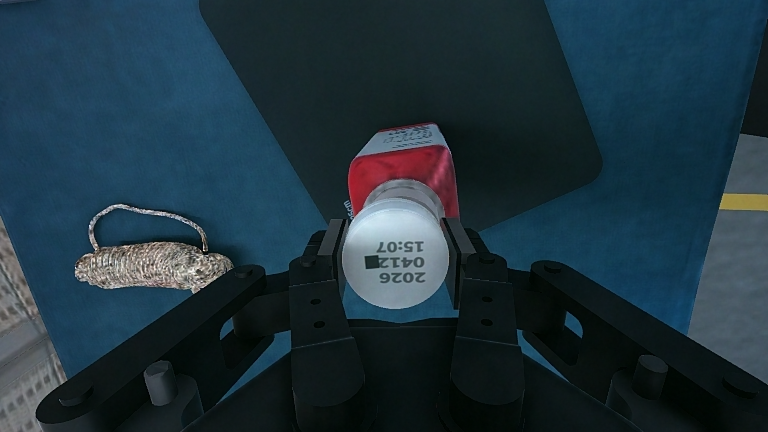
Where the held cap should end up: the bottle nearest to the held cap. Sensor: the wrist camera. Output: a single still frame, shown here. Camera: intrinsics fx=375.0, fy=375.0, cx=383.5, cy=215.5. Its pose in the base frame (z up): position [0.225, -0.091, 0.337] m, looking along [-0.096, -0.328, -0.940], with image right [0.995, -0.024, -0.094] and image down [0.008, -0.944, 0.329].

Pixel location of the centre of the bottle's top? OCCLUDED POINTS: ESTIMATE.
(401, 233)
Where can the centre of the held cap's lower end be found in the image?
(394, 246)
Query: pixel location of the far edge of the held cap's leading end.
(388, 291)
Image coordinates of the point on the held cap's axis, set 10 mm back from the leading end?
(395, 254)
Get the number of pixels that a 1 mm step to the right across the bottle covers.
2.3
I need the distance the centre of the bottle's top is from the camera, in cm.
16.4 cm
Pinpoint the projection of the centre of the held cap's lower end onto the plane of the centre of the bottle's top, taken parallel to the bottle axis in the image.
(396, 234)
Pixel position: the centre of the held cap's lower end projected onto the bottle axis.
(399, 244)
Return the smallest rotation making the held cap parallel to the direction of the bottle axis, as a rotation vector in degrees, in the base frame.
[4, -5, 0]
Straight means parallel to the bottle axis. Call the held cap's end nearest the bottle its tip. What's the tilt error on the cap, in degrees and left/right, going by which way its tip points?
5° left
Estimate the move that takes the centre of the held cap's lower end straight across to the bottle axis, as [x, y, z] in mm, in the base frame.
[2.2, 0.8, 0.0]
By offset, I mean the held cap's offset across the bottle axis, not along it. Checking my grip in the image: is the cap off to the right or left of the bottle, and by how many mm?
Left, 2 mm
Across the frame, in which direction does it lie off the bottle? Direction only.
left
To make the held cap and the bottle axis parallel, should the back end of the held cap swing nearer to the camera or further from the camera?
Further
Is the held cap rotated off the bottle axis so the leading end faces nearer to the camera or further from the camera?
Further
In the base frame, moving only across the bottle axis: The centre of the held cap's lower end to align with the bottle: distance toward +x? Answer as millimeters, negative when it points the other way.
+2
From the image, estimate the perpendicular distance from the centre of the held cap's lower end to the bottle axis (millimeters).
2
